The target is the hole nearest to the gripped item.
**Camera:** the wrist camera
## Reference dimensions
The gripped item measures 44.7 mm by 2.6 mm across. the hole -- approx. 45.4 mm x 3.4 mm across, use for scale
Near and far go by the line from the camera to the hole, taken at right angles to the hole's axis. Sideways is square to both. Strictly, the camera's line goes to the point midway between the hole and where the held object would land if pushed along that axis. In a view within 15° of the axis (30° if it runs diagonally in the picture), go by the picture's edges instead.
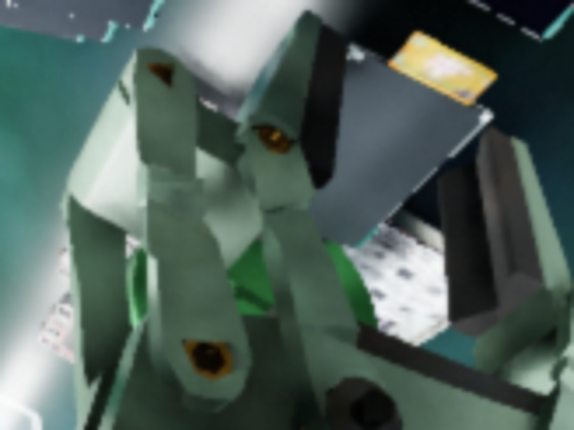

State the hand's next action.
Swing the gripped item's rear end 2 degrees down in the image and 6 degrees toward the camera, pivoting on its leading end. Twist it 19 degrees clockwise, as seen from its rear end. Move the gripped item 1.05 cm down in the image and 2.12 cm toward the camera. Then push it straight in.

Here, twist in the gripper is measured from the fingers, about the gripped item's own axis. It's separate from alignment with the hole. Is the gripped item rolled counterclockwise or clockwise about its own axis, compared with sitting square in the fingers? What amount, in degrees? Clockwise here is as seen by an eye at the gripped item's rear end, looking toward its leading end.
Counterclockwise, 13 degrees
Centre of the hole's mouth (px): (266, 306)
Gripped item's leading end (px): (294, 229)
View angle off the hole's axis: 37 degrees
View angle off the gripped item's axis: 49 degrees
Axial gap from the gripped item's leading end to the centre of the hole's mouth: 0.63 cm
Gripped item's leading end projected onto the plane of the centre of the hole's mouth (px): (283, 239)
